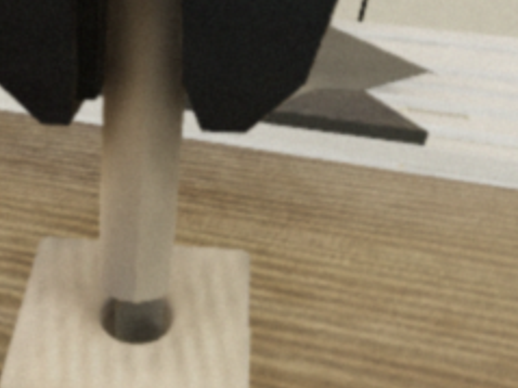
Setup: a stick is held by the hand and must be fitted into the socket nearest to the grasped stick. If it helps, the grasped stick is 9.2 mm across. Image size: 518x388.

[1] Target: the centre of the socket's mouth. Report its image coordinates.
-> (136, 314)
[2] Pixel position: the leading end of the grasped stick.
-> (134, 286)
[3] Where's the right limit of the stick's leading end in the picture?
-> (170, 287)
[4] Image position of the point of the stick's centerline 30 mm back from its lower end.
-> (146, 43)
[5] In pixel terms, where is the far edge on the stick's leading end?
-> (134, 270)
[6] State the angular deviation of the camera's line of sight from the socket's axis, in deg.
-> 42.5 degrees
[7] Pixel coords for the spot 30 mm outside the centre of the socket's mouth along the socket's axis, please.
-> (140, 122)
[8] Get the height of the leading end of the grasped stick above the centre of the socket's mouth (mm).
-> 5.4 mm
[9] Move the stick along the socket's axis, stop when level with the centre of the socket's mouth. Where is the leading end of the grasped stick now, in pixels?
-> (133, 315)
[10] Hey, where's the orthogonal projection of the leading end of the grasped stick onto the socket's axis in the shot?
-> (136, 285)
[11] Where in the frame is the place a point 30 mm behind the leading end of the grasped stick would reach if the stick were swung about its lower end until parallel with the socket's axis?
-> (137, 77)
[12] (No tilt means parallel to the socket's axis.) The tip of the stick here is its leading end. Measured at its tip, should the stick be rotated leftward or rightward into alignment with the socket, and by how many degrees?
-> Rightward, 1.7°
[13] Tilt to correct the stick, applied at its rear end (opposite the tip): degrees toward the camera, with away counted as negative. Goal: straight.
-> 18.1°
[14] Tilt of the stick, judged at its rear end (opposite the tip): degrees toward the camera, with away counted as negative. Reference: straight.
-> -18.1°
